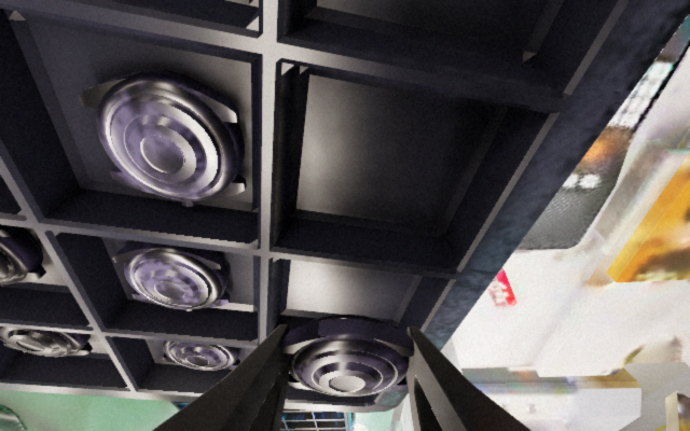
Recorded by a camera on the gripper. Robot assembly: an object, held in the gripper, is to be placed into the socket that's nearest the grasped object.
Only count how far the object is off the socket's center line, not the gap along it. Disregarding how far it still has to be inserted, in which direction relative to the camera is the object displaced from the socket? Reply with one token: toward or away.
toward
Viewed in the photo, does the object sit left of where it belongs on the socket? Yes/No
Yes
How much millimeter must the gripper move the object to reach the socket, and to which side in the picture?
0.9 mm to the right
